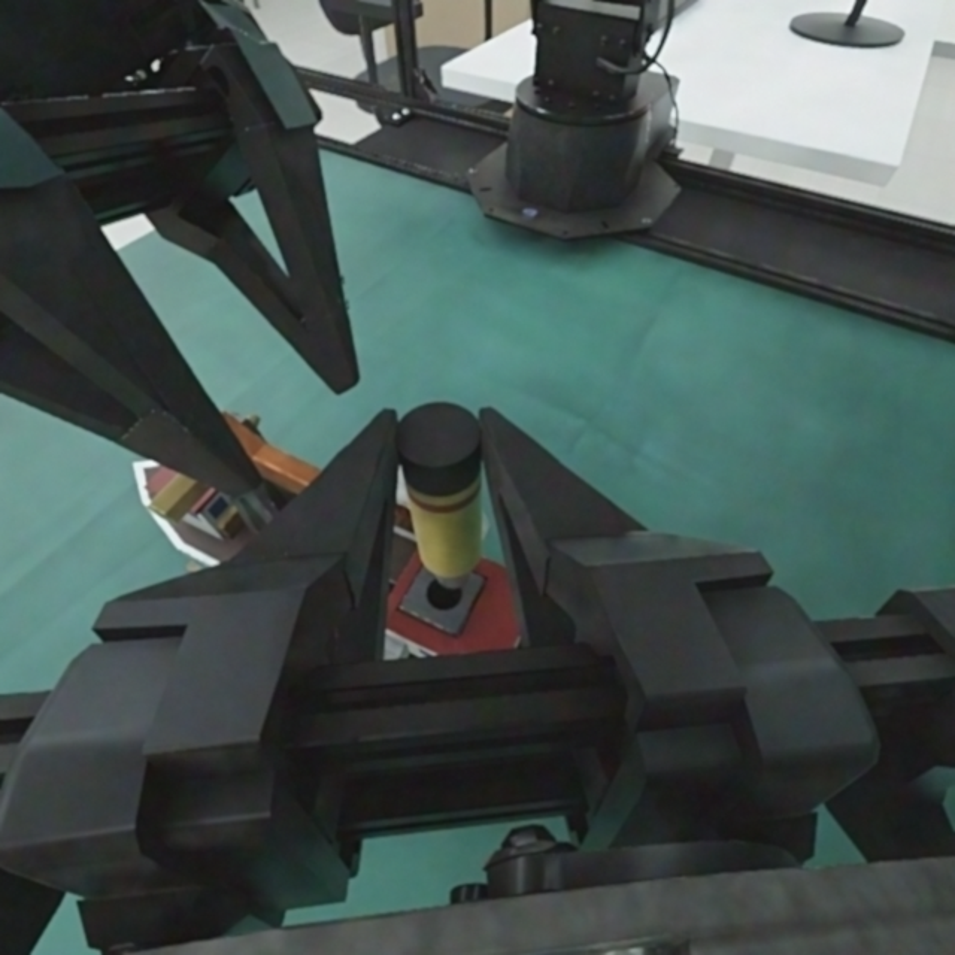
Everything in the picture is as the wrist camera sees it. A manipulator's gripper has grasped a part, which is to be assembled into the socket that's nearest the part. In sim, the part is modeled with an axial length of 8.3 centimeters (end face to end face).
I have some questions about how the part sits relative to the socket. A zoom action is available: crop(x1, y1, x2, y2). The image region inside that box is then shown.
crop(370, 490, 520, 640)
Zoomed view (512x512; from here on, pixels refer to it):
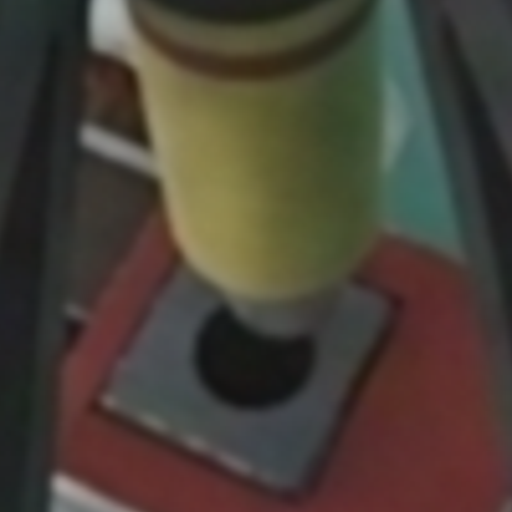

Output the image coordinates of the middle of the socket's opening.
[255, 351]

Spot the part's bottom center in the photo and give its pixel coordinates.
[288, 289]

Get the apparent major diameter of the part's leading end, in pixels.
113 px

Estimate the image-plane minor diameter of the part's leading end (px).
102 px

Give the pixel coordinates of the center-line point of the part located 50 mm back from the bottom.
[260, 49]

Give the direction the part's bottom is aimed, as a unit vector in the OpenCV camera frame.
[0.01, 0.59, 0.81]

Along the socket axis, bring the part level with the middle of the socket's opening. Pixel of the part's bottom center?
[292, 329]

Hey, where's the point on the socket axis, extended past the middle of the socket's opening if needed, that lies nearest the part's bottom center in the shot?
[249, 312]

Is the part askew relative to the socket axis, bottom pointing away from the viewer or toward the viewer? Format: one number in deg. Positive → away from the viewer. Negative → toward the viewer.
-2

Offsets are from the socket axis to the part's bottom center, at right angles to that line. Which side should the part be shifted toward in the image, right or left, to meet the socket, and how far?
Left, 4.7 mm

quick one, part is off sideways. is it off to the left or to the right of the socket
to the right

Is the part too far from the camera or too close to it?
Too far from the camera, by 2.1 mm.

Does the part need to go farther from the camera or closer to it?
Closer to the camera, by 2.1 mm.
